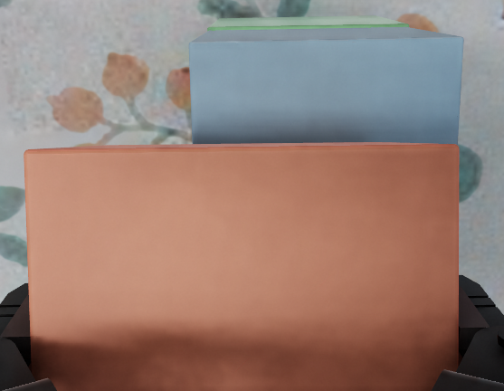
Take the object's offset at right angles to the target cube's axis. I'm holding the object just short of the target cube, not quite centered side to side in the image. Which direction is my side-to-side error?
Leftward.
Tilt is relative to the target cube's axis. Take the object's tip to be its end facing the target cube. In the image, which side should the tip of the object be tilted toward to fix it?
Right
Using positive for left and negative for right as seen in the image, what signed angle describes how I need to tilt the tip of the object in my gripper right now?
-3°
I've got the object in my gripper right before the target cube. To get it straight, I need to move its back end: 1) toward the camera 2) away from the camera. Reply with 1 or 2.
2
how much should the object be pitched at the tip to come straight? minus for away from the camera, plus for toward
+11°
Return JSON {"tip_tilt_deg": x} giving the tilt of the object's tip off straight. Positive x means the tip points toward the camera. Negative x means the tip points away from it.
{"tip_tilt_deg": -11}
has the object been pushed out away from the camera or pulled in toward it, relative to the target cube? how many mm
pushed out away from the camera, 22 mm
